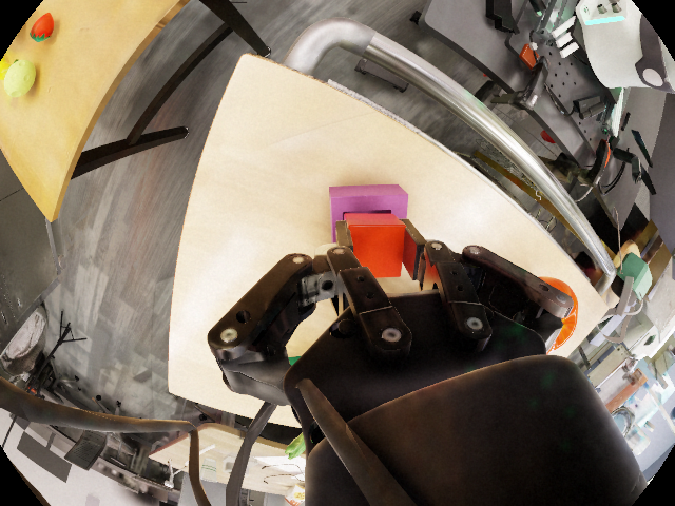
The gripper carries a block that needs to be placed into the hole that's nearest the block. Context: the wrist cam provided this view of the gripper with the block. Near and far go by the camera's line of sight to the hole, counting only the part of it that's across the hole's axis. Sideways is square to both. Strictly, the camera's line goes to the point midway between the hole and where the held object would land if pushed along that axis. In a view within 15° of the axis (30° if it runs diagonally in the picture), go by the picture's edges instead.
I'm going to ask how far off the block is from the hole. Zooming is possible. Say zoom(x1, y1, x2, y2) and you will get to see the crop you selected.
zoom(320, 170, 430, 280)
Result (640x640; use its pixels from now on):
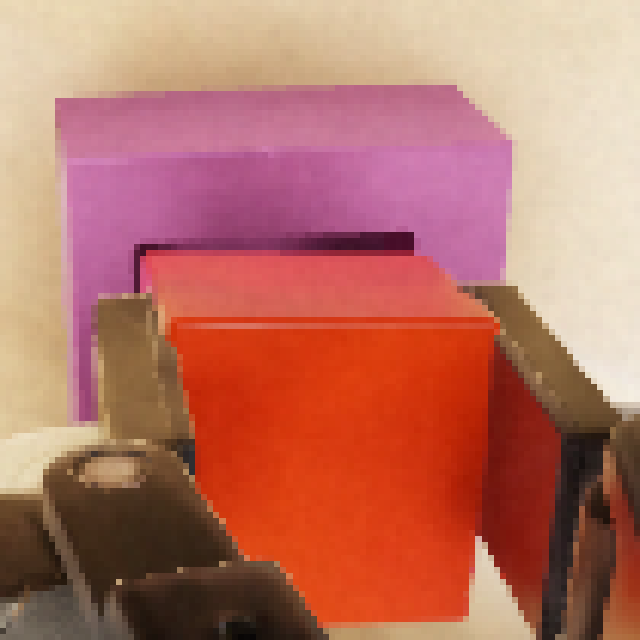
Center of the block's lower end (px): (281,392)
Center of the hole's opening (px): (273,366)
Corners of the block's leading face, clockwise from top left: (141,251), (431,253), (408,522), (135,527)
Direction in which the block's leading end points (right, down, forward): [-0.07, -0.38, 0.92]
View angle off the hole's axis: 28°
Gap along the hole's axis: 1.10 cm
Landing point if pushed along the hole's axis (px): (265,351)
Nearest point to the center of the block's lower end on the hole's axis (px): (290,408)
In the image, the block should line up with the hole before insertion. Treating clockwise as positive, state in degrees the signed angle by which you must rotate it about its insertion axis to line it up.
-3°
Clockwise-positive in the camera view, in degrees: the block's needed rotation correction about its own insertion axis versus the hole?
-3°
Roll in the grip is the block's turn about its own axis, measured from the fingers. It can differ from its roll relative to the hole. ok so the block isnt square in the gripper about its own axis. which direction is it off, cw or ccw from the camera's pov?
cw
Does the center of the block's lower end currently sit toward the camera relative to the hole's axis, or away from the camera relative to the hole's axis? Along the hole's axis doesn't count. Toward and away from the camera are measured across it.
Toward
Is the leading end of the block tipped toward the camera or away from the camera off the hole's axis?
Away
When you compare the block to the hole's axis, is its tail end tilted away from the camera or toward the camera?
Toward
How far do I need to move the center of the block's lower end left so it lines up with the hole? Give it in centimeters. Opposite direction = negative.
-0.03
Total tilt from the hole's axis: 8°
